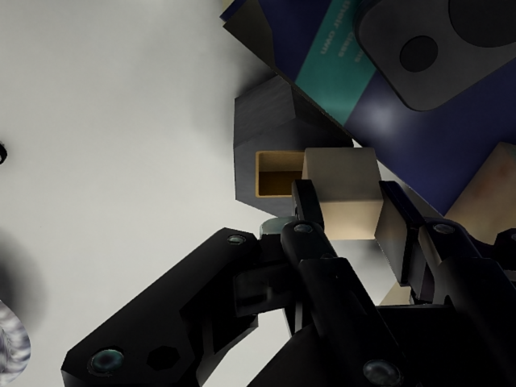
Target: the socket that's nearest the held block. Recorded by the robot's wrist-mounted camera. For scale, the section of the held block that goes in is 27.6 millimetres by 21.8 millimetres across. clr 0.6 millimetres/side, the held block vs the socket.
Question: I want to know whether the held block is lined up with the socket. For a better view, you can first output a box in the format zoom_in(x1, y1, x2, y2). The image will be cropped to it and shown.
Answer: zoom_in(130, 0, 440, 310)
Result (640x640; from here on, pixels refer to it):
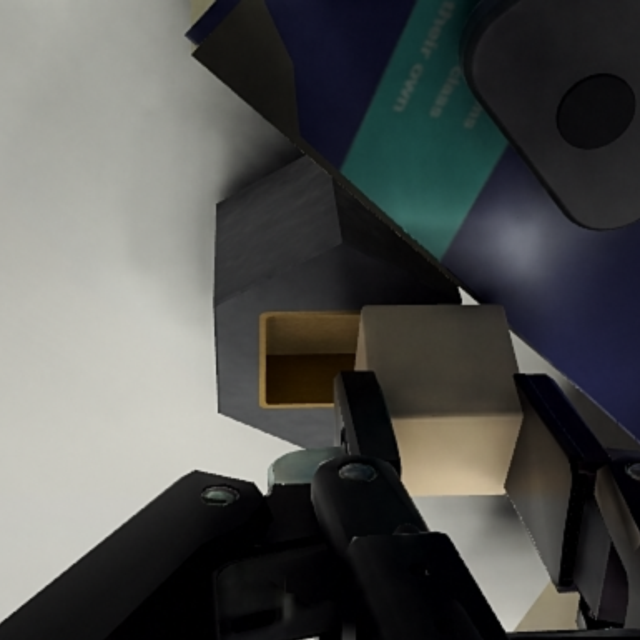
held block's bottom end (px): (424, 345)
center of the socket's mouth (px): (335, 360)
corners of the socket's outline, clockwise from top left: (265, 315), (410, 313), (399, 402), (265, 404)
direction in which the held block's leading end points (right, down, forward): [-0.03, -0.72, 0.70]
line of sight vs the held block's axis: 44 deg
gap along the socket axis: 5.9 mm
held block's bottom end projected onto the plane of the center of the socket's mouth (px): (420, 327)
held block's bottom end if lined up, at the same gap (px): (337, 378)

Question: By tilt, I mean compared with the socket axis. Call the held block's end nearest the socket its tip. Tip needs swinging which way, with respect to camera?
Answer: Away from the camera.

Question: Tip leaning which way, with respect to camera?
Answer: Toward the camera.

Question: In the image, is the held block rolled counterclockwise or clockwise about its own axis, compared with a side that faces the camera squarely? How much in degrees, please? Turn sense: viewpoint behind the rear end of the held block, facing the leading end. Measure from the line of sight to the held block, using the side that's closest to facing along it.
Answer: clockwise, 16 deg

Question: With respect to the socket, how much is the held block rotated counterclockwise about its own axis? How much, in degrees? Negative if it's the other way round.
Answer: 0

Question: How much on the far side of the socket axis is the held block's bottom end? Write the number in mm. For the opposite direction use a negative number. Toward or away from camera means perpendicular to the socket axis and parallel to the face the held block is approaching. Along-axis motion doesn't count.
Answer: -4.1
